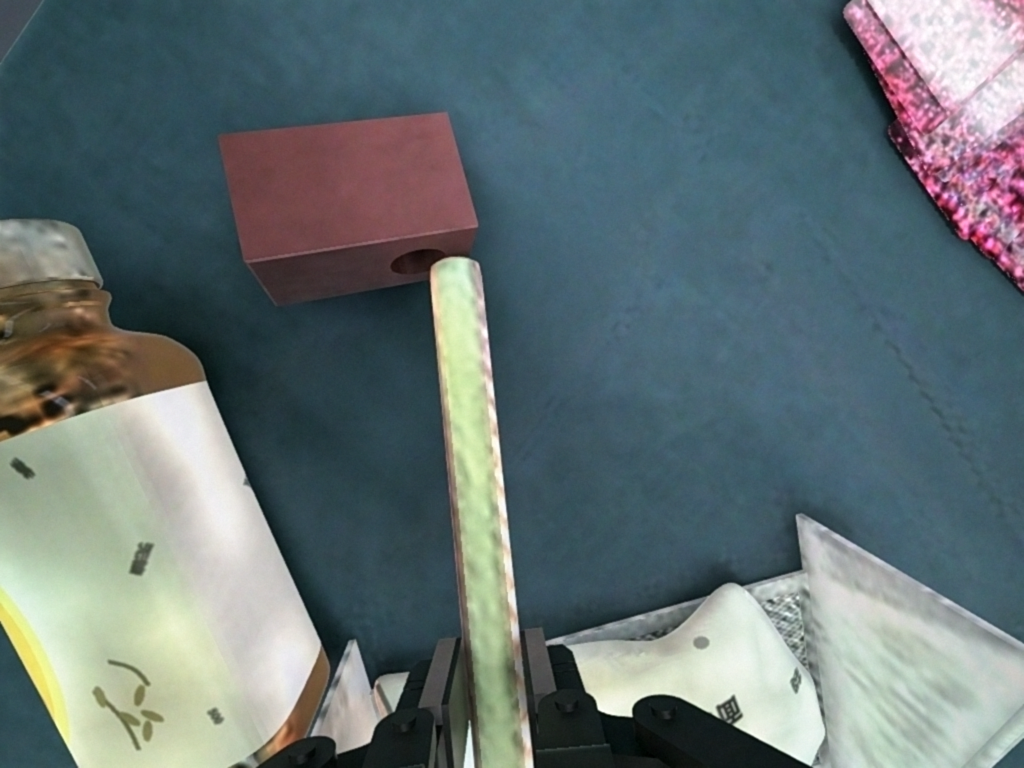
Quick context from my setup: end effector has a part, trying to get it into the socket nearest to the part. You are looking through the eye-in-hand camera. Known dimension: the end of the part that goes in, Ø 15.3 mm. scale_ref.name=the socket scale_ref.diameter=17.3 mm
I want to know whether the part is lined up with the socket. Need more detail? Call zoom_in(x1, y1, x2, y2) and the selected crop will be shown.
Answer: zoom_in(310, 210, 540, 440)
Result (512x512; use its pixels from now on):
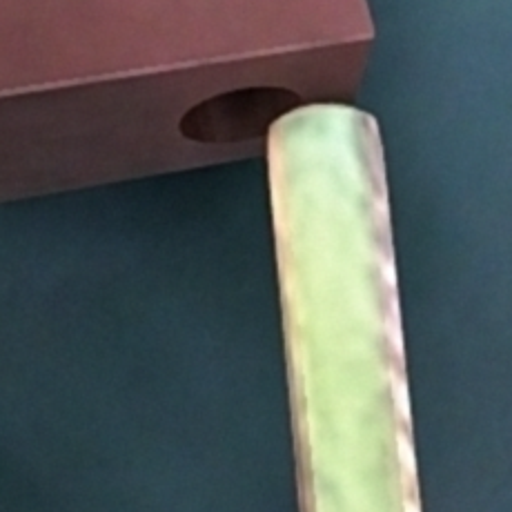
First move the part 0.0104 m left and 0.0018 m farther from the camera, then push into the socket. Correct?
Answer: No. Swing the part's rear end 8.9° right and 2.5° closer to the camera, pivoting on its leading end. Then make that move, and push it straight in.
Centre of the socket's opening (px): (242, 116)
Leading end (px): (322, 118)
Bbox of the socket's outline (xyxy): [178, 86, 304, 143]
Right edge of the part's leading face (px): (375, 114)
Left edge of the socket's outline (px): (179, 131)
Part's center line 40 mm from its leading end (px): (350, 410)
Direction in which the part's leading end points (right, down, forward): [-0.11, -0.99, 0.10]
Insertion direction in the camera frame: [-0.26, -0.96, 0.14]
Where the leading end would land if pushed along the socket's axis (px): (315, 93)
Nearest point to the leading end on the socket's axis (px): (248, 141)
